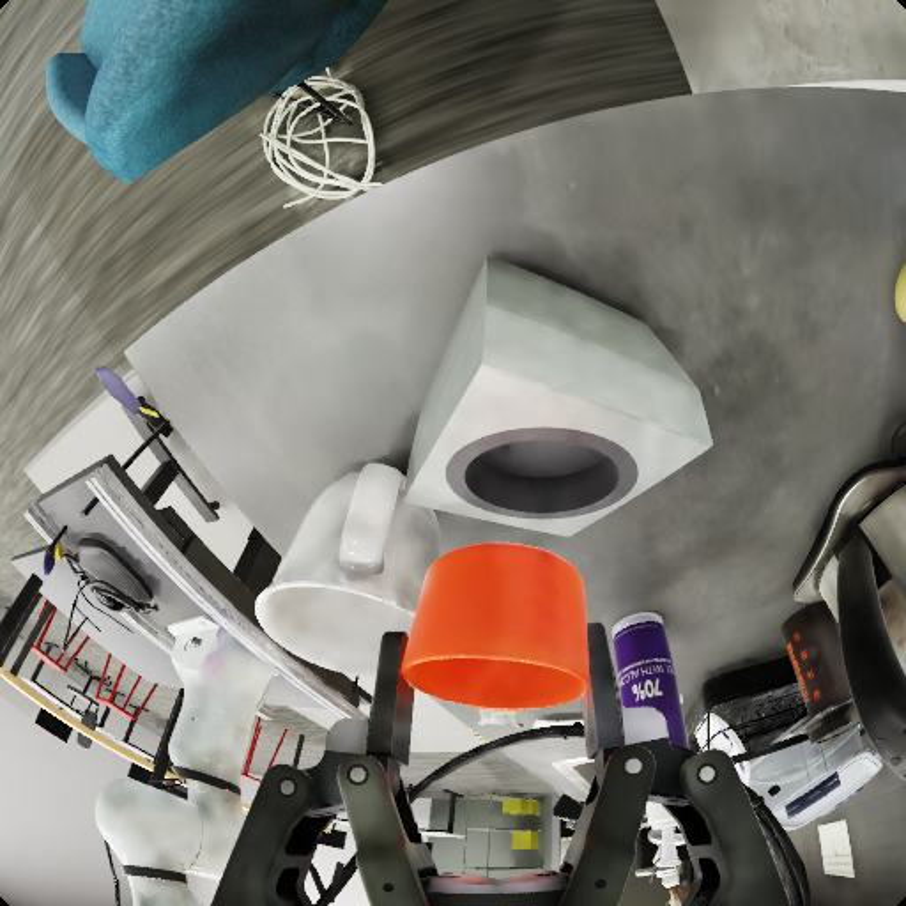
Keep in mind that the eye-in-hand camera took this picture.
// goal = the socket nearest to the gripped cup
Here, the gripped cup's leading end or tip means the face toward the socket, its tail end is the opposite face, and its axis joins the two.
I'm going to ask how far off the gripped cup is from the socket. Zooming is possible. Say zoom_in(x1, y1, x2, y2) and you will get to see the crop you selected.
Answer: zoom_in(260, 290, 710, 740)
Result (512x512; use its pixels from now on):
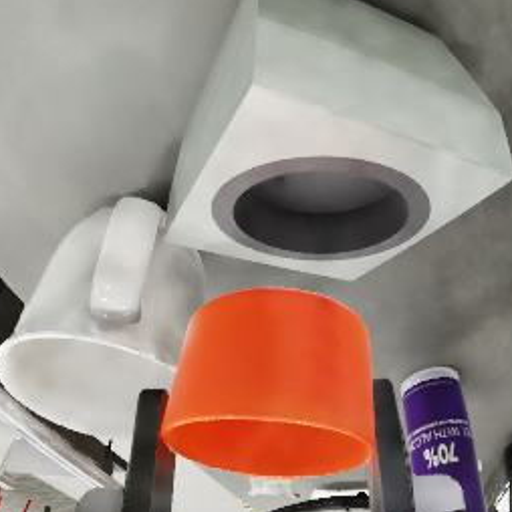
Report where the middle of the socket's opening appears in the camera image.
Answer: [320, 218]
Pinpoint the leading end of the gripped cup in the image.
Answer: [278, 333]
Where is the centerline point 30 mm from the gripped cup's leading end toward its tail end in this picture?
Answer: [269, 434]
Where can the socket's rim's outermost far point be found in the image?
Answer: [317, 253]
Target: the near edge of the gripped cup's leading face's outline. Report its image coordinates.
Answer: [277, 283]
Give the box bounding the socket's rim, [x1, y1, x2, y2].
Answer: [233, 170, 408, 253]
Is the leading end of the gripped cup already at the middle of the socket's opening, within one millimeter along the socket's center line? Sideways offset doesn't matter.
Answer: no
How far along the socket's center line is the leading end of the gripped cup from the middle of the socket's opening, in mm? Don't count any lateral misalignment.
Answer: 38.4 mm
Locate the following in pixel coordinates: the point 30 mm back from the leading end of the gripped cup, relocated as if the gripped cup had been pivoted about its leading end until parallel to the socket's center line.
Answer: [270, 439]
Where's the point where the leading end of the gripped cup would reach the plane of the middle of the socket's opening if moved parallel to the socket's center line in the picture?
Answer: [284, 213]
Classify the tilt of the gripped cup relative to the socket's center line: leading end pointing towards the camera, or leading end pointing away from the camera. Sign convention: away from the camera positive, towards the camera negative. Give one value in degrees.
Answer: 16
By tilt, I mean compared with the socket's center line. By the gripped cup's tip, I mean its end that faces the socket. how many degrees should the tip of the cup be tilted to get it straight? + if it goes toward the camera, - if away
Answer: +16°
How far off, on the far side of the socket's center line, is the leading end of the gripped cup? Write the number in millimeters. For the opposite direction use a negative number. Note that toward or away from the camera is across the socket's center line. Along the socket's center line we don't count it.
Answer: -2.9
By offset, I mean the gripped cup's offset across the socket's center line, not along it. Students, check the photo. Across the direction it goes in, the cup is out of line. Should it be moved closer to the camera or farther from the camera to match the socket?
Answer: Farther
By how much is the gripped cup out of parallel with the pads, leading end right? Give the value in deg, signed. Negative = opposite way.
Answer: 7
